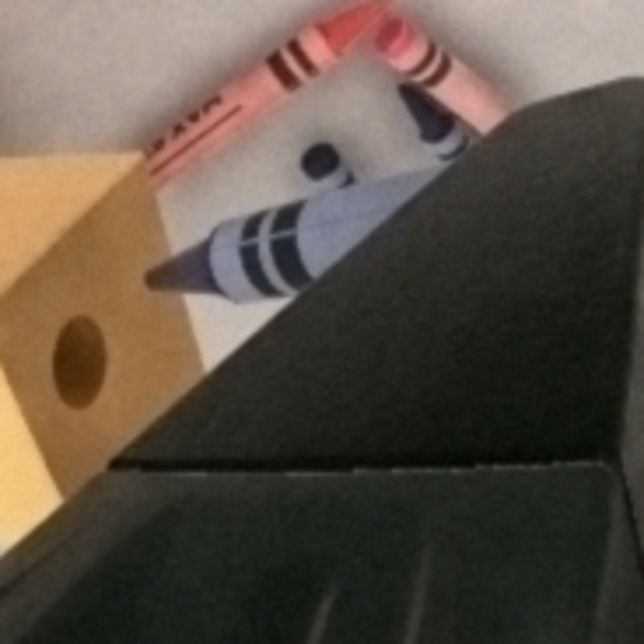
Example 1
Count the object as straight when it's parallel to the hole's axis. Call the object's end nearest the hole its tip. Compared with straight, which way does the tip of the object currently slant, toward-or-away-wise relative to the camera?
Away from the camera

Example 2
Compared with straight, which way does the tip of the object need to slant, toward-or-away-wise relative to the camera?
Toward the camera

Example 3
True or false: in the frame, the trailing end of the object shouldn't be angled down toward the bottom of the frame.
False

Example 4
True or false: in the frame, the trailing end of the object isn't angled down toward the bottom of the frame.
True

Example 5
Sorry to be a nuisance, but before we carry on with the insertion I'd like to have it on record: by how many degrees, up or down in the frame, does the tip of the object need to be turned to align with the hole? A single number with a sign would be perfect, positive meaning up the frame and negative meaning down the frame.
+7.6°

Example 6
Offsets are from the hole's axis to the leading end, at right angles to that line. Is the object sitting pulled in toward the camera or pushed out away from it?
Pushed out away from the camera, 2 mm.

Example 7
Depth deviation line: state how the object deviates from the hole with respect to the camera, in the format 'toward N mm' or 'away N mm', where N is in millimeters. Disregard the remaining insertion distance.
away 2 mm

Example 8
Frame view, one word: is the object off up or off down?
up

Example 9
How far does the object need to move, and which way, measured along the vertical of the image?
9 mm toward the bottom
